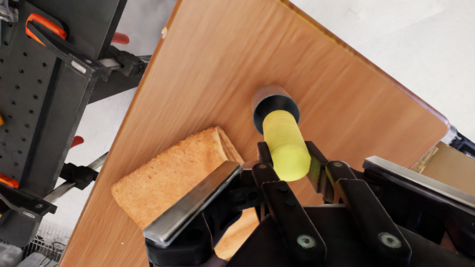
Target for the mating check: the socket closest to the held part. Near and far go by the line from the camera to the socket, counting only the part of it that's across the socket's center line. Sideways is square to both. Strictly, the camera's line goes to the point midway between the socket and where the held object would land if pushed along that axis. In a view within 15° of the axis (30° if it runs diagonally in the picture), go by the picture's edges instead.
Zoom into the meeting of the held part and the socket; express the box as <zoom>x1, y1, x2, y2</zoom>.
<zoom>210, 50, 330, 170</zoom>
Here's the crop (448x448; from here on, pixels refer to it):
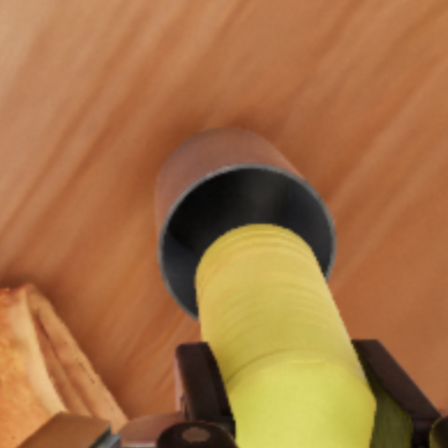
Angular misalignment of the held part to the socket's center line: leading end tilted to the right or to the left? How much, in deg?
right, 4°
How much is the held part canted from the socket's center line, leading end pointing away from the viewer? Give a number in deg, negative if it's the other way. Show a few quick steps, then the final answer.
Leading end at [256, 279]
50 mm back along its center line: [288, 399]
If it were straight, that would be at [291, 365]
The difference has a component of 32.5 px away from the viewer
At about 4.74 px/mm, that's 32.5 / 4.74 = 6.9 mm
Its back end leans asin(6.9 / 50) = 8° that way, so its leading end points toward the viewer
=> -8
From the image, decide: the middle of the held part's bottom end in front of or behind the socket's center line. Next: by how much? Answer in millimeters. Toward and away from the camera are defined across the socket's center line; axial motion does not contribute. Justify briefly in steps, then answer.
Leading end at [256, 279], socket at [246, 251]
Gap along the axis ≈ 4.8 mm
Pushed straight in, it lands at [253, 273]
Its miss has a component of 22.4 px away from the viewer
Scale that way ≈ 3.81 px/mm
Offset = 22.4 / 3.81 = 5.9 mm
=> behind, 5.9 mm
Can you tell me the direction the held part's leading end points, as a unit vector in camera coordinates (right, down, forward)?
[0.04, -0.49, 0.87]
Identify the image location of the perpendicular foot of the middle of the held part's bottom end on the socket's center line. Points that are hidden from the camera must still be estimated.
[249, 257]
